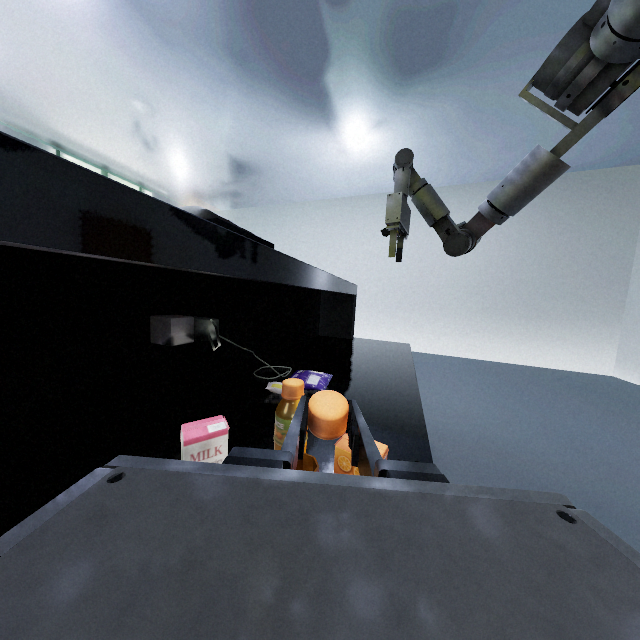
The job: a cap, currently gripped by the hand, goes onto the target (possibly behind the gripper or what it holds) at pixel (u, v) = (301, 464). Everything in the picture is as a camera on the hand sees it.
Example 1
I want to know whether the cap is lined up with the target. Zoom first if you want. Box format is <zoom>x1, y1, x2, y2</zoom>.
<zoom>260, 370, 390, 500</zoom>
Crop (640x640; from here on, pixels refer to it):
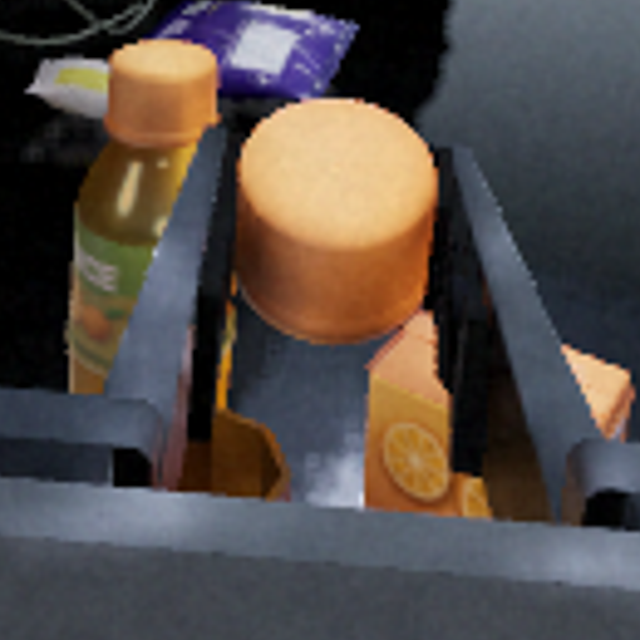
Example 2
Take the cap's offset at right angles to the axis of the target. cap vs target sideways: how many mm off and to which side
17.5 mm, right
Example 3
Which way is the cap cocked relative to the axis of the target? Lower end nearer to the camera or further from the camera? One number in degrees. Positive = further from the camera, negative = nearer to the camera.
19
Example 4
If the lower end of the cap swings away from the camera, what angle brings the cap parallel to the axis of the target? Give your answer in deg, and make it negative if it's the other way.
-19
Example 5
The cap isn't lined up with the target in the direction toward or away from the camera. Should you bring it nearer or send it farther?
Nearer
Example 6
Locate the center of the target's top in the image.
x=202, y=465
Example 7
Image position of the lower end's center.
x=331, y=256
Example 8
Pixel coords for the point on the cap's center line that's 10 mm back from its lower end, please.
x=334, y=208
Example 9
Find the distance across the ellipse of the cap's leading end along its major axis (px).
198 px
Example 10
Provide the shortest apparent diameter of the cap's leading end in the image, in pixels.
163 px
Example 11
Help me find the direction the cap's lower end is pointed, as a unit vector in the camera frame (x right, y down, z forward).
[-0.04, 0.91, 0.41]
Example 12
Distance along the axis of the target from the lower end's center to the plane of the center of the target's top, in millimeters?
23.0 mm
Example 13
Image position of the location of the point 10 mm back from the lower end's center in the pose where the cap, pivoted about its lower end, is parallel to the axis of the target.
x=335, y=195
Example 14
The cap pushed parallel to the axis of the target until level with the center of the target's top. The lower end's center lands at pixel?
x=322, y=393
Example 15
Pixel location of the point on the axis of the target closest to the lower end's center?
x=210, y=313
